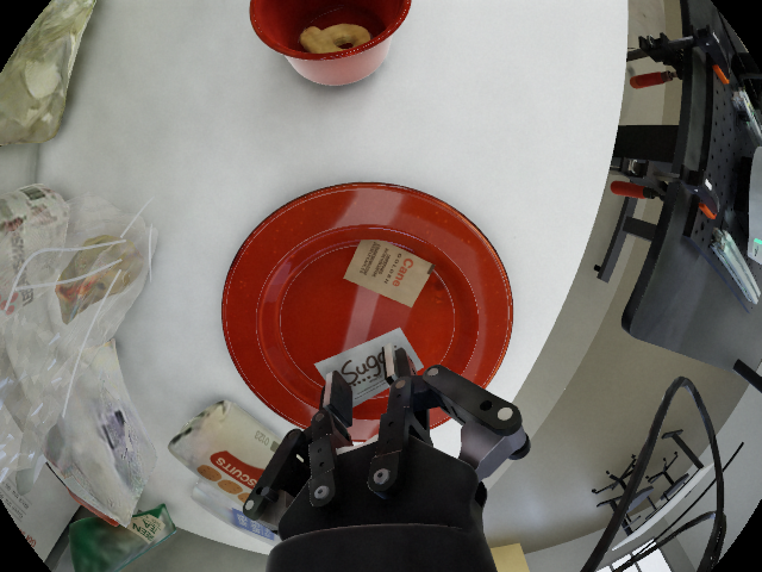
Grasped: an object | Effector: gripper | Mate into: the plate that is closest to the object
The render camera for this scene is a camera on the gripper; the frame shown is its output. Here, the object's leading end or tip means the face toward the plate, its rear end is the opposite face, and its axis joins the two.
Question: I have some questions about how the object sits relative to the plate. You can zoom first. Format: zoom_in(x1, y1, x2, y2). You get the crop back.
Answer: zoom_in(100, 110, 550, 560)
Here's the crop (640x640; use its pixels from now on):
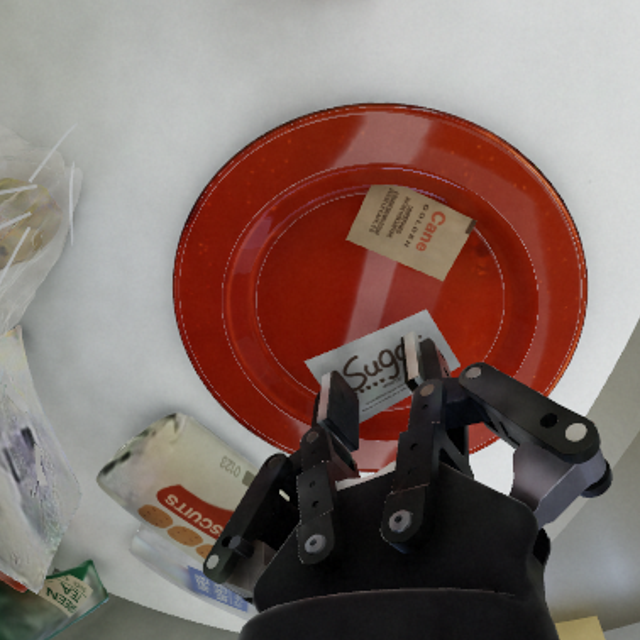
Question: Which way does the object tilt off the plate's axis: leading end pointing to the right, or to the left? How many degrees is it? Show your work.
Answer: Leading end at [382, 368]
10 mm back along its center line: [381, 379]
If it were straight, that would be at [383, 382]
The difference has a component of 1.8 px to the left
At about 2.23 px/mm, that's 1.8 / 2.23 = 0.8 mm
Its rear end leans asin(0.8 / 10) = 5° that way, so its leading end points to the right
Answer: 5 degrees right
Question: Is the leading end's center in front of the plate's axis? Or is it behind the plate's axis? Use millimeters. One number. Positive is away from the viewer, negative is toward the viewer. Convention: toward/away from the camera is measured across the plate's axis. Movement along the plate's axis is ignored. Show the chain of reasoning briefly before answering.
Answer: Leading end at [382, 368], plate at [371, 330]
Gap along the axis ≈ 53.4 mm
Pushed straight in, it lands at [381, 313]
Its miss has a component of 17.2 px toward the viewer
Scale that way ≈ 1.47 px/mm
Offset = 17.2 / 1.47 = 11.7 mm
Answer: -11.7
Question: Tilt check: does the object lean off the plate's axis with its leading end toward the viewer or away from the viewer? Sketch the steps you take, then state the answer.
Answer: If it were straight, the object would be seen about 37° from end-on
It's seen about 29° from end-on
Its rear end leans 37 - 29 = 8° toward the viewer, so its leading end points away from the viewer
Answer: Away
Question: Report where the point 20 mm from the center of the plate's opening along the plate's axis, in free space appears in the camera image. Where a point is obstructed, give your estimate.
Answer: [371, 349]
